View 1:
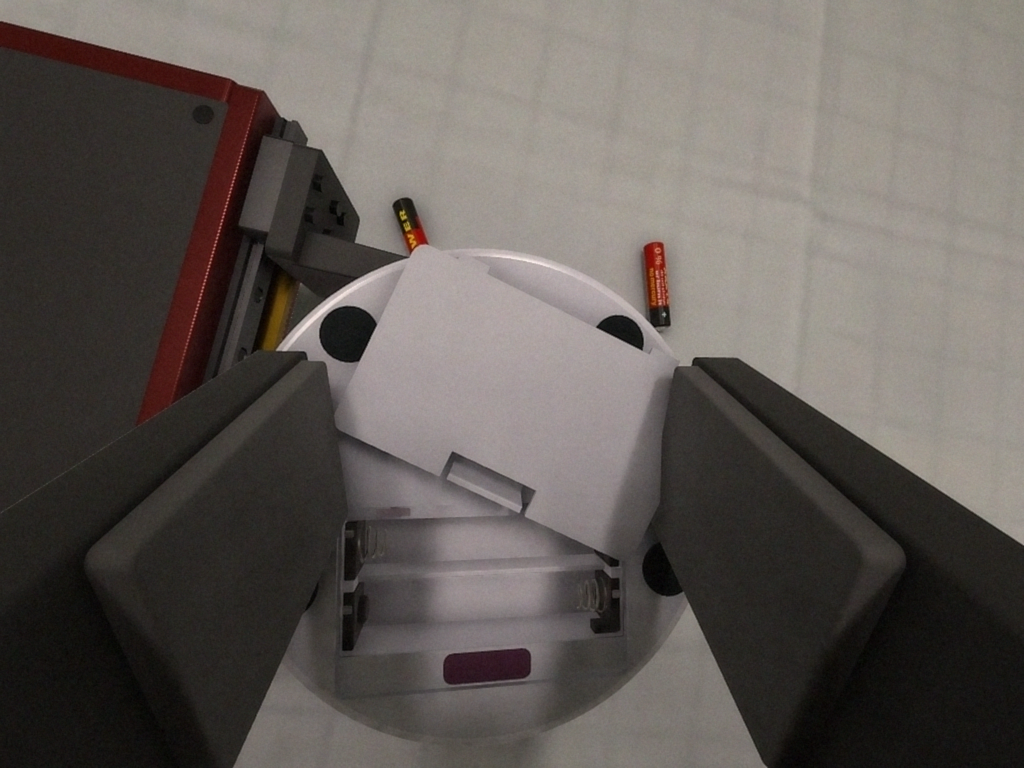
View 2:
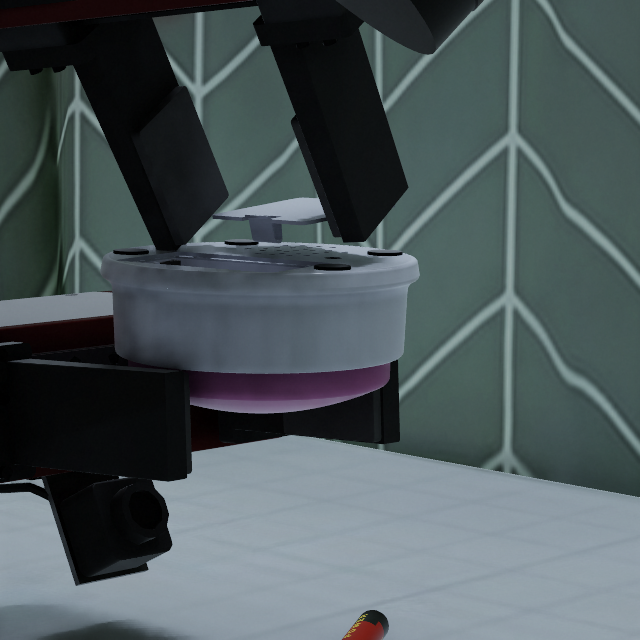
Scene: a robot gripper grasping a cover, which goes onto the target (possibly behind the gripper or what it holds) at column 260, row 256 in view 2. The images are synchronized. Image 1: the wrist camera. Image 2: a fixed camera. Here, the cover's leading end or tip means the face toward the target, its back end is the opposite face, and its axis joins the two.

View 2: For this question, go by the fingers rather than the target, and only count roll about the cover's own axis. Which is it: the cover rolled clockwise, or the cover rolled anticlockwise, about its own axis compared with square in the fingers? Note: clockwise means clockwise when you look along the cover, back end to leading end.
Clockwise
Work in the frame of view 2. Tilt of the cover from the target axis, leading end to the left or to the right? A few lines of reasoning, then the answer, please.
Leading end at (267, 242)
10 mm back along its center line: (263, 206)
If it were straight, that would be at (268, 205)
The difference has a component of 5.3 px to the left
At about 3.66 px/mm, that's 5.3 / 3.66 = 1.4 mm
Its back end leans asin(1.4 / 10) = 8° that way, so its leading end points to the right
=> Right
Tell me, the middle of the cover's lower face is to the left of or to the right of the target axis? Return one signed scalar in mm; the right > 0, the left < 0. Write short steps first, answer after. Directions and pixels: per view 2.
Leading end at (267, 242), target at (260, 256)
Gap along the axis ≈ 3.6 mm
Pushed straight on, it lands at (267, 255)
Its miss has a component of 6.7 px to the right
Scale that way ≈ 3.66 px/mm
Offset = 6.7 / 3.66 = 1.8 mm
=> 1.8
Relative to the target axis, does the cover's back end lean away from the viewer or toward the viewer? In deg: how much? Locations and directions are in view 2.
2 degrees toward
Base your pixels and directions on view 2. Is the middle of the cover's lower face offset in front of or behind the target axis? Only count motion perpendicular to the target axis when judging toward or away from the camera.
Behind
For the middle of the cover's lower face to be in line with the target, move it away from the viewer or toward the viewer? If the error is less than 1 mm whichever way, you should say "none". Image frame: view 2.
Toward
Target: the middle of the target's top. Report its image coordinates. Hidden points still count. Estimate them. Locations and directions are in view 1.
(489, 487)
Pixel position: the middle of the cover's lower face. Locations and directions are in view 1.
(490, 468)
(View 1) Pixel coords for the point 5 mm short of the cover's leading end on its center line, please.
(490, 475)
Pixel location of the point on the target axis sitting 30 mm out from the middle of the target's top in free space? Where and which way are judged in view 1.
(519, 531)
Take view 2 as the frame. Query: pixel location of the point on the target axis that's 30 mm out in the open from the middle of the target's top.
(262, 146)
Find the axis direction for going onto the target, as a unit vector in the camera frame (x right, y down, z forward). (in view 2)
[-0.02, 0.99, 0.13]
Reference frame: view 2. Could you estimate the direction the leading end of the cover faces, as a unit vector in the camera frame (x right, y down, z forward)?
[0.12, 0.98, 0.16]
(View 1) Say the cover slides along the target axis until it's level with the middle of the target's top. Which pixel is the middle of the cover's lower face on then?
(488, 466)
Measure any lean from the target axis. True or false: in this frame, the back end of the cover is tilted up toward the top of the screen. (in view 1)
False
